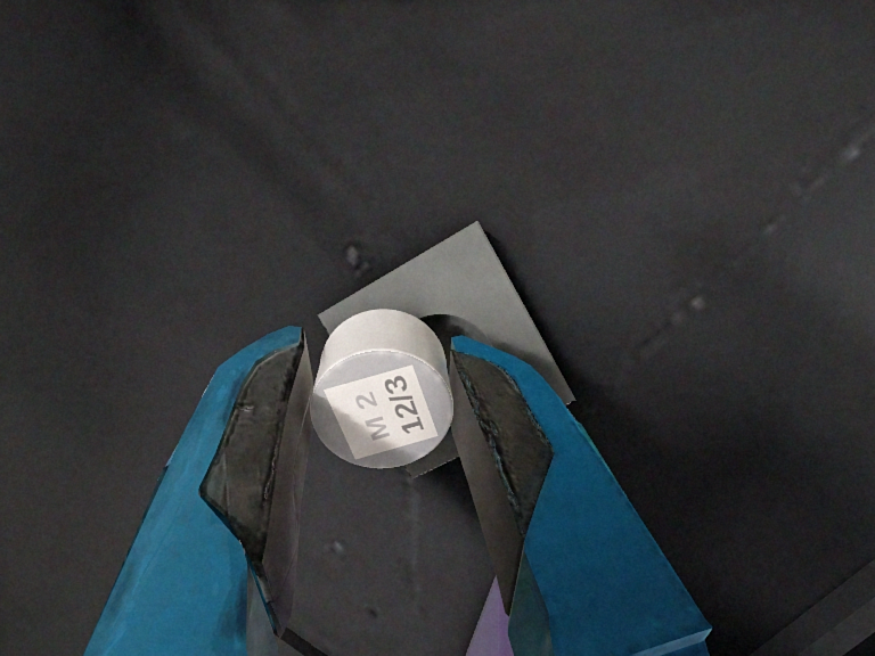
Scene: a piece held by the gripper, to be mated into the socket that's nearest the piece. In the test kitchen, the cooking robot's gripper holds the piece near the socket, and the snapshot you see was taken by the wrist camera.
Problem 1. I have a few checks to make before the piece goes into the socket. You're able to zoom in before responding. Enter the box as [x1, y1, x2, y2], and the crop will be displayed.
[160, 190, 510, 540]
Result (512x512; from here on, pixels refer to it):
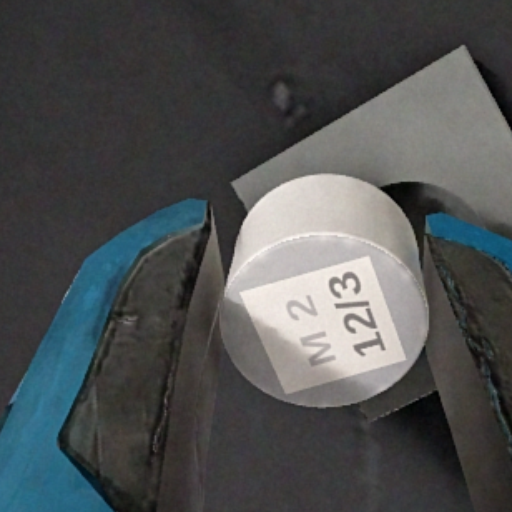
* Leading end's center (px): [327, 258]
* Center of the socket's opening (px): [410, 266]
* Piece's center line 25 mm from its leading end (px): [326, 321]
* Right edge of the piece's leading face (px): [417, 250]
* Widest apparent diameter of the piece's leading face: 181 px
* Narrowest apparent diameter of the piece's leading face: 159 px
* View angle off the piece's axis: 29°
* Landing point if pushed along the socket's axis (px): [347, 242]
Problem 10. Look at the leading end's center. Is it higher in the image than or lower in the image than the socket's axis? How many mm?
Higher, 5.9 mm
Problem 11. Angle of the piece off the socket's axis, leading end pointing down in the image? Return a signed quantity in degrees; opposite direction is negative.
-16
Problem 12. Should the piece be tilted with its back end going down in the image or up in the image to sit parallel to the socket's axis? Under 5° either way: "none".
Up
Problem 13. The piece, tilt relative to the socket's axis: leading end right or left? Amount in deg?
Left, 14°
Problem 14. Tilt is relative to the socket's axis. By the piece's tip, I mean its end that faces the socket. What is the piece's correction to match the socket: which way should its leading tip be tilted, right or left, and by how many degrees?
Right, 14 degrees
